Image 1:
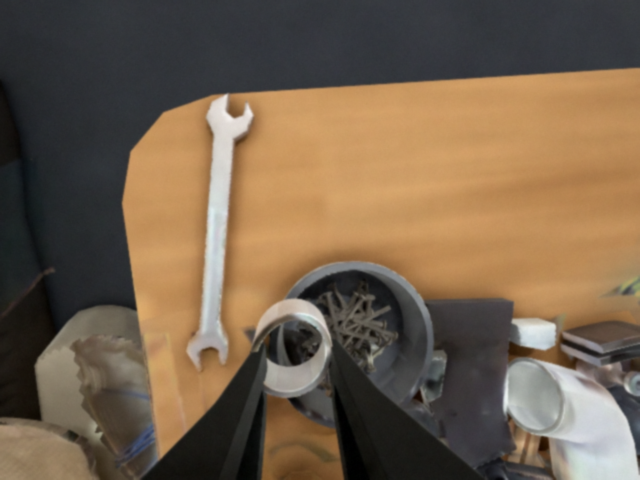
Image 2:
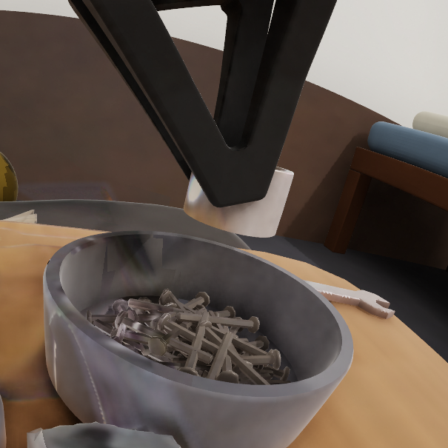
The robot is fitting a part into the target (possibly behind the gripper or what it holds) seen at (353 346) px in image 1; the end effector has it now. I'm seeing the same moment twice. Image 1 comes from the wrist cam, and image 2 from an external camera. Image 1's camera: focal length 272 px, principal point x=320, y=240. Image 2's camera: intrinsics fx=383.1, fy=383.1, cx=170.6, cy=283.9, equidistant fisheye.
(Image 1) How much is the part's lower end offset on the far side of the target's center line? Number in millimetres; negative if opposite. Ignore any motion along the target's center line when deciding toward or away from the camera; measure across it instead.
-18.7

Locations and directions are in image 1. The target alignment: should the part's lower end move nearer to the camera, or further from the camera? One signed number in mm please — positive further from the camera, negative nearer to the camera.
+18.7

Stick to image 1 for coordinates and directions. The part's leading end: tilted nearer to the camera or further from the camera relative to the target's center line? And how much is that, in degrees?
Nearer, 1°

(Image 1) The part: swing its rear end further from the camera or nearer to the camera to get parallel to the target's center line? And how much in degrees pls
Nearer, 1°

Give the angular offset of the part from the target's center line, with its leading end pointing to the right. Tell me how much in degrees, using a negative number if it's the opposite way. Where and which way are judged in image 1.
+1

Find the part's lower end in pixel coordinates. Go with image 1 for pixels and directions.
x=291, y=334

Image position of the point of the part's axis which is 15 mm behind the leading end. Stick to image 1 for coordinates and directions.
x=291, y=350

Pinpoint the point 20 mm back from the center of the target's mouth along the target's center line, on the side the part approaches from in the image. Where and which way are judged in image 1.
x=366, y=368

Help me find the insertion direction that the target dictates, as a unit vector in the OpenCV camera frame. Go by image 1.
[-0.11, -0.02, 0.99]

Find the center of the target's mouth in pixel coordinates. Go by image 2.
x=206, y=288

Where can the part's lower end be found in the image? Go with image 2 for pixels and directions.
x=229, y=219

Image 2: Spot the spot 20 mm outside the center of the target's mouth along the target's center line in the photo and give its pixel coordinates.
x=228, y=209

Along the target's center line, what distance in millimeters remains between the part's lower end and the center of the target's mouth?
10.5 mm

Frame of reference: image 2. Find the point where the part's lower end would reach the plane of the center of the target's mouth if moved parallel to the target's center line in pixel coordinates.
x=220, y=250

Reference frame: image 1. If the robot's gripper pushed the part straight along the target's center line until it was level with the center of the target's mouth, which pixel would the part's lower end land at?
x=291, y=325
